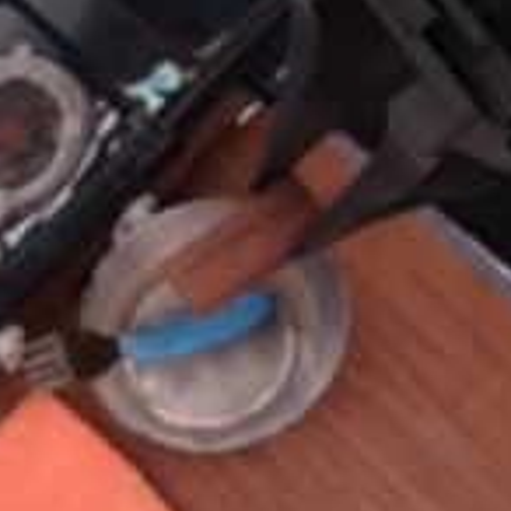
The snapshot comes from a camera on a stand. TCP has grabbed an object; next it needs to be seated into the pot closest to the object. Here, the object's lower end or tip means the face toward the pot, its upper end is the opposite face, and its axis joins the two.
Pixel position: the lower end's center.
[243, 249]
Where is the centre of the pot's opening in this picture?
[207, 324]
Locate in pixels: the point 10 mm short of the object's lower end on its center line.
[244, 241]
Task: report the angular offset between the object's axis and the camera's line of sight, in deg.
20 degrees
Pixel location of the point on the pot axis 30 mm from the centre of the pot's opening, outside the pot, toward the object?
[208, 305]
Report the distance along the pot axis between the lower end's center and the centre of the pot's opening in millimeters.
Can't tell exactly when looking along the axis: about 0 to 41 mm. A look from the side would settle it.
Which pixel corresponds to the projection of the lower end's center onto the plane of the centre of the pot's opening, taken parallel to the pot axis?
[242, 259]
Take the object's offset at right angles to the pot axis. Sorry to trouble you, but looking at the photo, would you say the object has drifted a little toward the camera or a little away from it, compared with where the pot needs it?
away
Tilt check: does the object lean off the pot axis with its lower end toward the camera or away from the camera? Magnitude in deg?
toward, 1 degree
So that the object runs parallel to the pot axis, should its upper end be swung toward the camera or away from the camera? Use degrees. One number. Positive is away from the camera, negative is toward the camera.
-1
